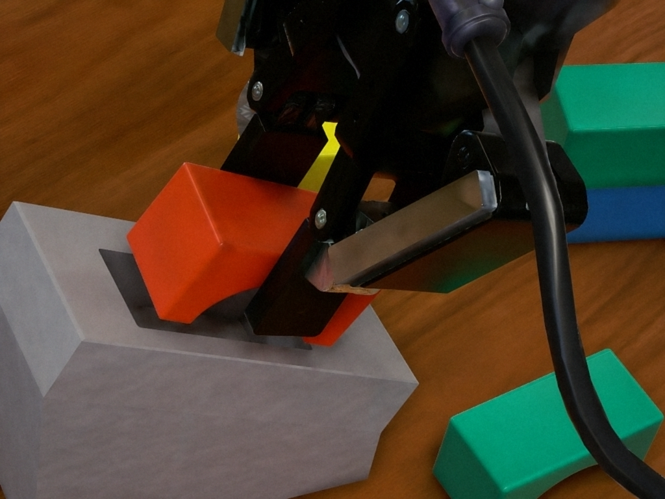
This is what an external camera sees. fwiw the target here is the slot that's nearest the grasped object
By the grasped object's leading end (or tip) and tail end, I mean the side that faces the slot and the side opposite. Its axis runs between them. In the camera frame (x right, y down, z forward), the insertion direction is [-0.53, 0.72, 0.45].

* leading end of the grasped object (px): x=229, y=293
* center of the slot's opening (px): x=207, y=300
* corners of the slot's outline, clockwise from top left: x=97, y=248, x=270, y=276, x=313, y=350, x=138, y=327
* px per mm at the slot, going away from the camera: 1.8
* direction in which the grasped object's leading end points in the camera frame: [-0.58, 0.65, 0.49]
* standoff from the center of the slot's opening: 0.0080 m
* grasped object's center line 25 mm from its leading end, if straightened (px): x=277, y=225
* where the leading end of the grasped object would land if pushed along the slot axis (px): x=214, y=314
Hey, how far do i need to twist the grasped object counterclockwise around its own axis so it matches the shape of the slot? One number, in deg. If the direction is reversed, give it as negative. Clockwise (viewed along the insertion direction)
0.6
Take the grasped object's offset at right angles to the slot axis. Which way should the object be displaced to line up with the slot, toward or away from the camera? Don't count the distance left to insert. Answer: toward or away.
away
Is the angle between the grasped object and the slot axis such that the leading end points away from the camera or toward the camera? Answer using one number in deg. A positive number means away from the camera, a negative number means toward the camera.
3.1
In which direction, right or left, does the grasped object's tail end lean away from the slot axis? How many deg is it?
right, 4.5°
